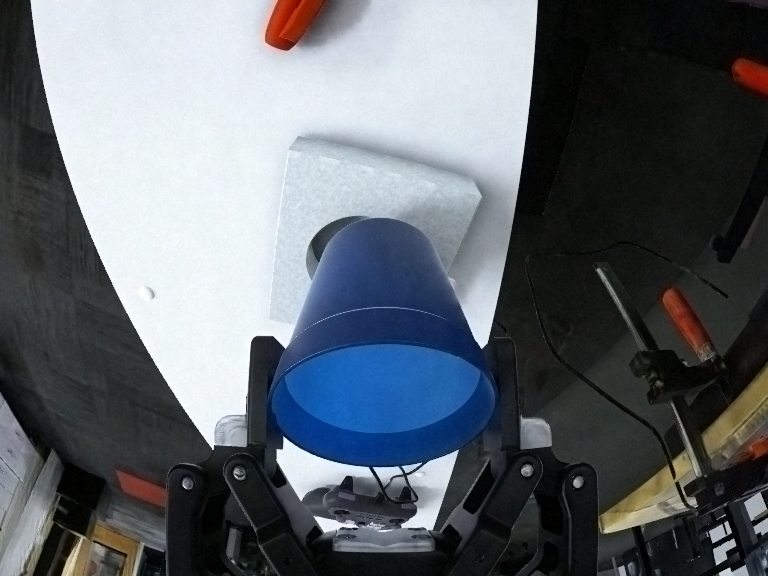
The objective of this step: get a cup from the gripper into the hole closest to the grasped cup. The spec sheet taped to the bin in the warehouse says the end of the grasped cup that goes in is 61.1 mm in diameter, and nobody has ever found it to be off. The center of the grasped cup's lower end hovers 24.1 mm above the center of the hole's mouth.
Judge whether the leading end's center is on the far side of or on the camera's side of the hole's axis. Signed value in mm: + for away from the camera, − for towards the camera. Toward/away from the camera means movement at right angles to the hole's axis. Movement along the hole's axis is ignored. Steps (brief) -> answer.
Leading end at (379,267), hole at (360,265)
Gap along the axis ≈ 24.1 mm
Pushed straight in, it lands at (380,241)
Its miss has a component of 24.2 px towards the camera
Scale that way ≈ 1.53 px/mm
Offset = 24.2 / 1.53 = 15.8 mm
So: -15.8
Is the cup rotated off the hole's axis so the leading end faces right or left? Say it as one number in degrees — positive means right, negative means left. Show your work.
Leading end at (379,267)
50 mm back along its center line: (381,343)
If it were straight, that would be at (379,342)
The difference has a component of 2.3 px right
At about 2.6 px/mm, that's 2.3 / 2.6 = 0.9 mm
Its rear end leans asin(0.9 / 50) = 1° that way, so its leading end points left
So: -1
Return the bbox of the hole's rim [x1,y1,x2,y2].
[306, 215, 415, 306]
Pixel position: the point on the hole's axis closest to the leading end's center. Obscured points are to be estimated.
(358,291)
